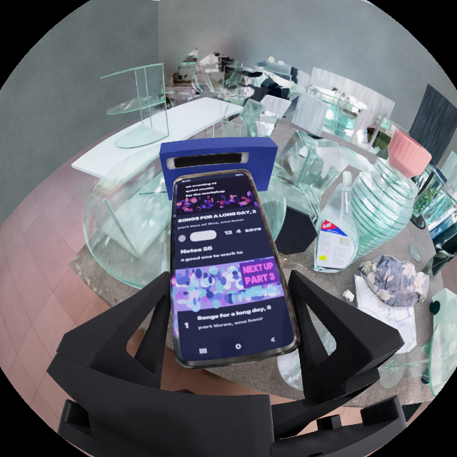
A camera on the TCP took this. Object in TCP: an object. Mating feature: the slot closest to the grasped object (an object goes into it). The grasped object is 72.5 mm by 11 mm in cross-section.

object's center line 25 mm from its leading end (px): (214, 193)
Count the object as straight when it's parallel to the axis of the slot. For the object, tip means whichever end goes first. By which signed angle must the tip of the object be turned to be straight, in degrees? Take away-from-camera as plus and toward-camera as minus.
+2°
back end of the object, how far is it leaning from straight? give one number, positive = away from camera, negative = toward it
+2°
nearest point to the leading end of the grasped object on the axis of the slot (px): (211, 173)
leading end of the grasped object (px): (211, 175)
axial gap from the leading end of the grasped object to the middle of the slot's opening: 26.7 mm
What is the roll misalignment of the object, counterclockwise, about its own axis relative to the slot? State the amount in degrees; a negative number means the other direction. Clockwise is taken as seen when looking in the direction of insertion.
4
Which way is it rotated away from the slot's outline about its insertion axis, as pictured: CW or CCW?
CCW
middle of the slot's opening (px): (208, 159)
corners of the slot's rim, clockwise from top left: (173, 158), (242, 153), (241, 162), (174, 167)
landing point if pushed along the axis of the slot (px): (208, 161)
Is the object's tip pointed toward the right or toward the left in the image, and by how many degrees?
Toward the right, 4°
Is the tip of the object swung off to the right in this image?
Yes.
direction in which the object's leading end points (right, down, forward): [-0.15, -0.81, 0.56]
